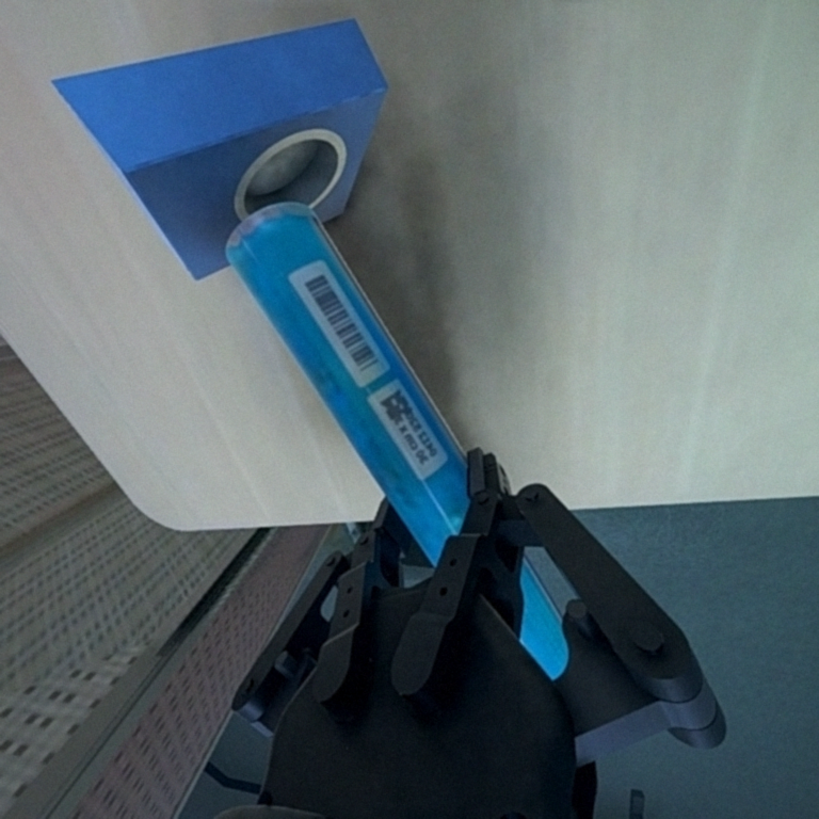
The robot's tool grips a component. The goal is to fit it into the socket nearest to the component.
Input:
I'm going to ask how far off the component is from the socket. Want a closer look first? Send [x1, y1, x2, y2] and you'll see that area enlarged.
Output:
[20, 90, 490, 560]
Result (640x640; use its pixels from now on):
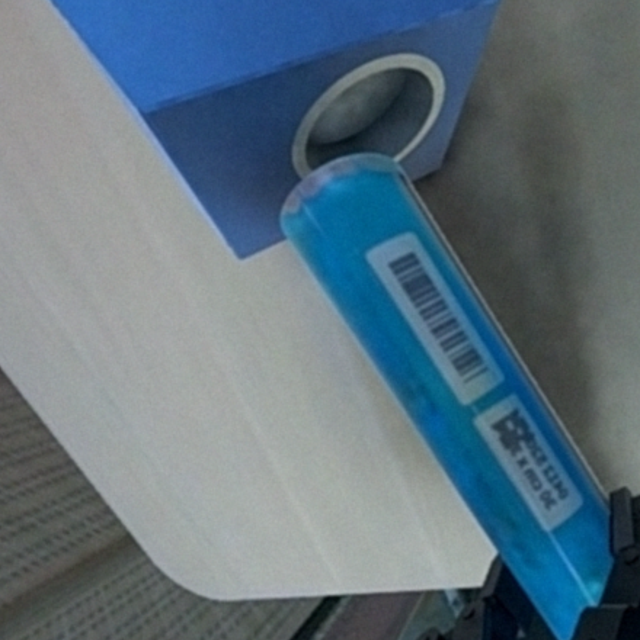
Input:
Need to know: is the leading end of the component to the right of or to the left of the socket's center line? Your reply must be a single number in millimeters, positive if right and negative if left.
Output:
-19.7
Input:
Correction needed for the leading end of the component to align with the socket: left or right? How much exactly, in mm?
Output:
right, 19.7 mm
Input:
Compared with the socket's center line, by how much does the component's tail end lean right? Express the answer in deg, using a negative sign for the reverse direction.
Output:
-1
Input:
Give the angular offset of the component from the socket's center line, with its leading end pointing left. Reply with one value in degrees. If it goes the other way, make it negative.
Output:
-1
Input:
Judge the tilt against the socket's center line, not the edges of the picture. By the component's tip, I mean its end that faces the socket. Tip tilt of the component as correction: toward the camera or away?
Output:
As correction, the tip should be tilted 5° toward the camera.
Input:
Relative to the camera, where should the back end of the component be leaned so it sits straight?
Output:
Away from the camera
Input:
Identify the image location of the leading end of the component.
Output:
(343, 200)
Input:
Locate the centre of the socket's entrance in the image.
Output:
(372, 130)
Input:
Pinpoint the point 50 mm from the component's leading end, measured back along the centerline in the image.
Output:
(432, 338)
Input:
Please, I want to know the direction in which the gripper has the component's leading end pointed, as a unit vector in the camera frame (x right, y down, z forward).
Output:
[-0.52, -0.83, -0.19]
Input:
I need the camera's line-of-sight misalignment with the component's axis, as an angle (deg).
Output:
64°
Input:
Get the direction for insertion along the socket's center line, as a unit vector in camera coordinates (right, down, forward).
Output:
[-0.53, -0.80, -0.27]
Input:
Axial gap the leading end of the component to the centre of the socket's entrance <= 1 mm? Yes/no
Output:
no
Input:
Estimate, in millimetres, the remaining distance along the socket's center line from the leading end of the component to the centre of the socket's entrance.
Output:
10.8 mm
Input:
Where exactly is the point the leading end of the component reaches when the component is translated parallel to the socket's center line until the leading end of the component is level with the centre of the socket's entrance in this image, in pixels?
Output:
(320, 167)
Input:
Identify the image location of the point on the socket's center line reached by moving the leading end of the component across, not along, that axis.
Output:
(394, 165)
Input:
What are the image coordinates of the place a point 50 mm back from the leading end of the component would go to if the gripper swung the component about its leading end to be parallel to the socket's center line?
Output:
(437, 336)
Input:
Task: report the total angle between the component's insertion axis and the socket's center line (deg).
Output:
5°
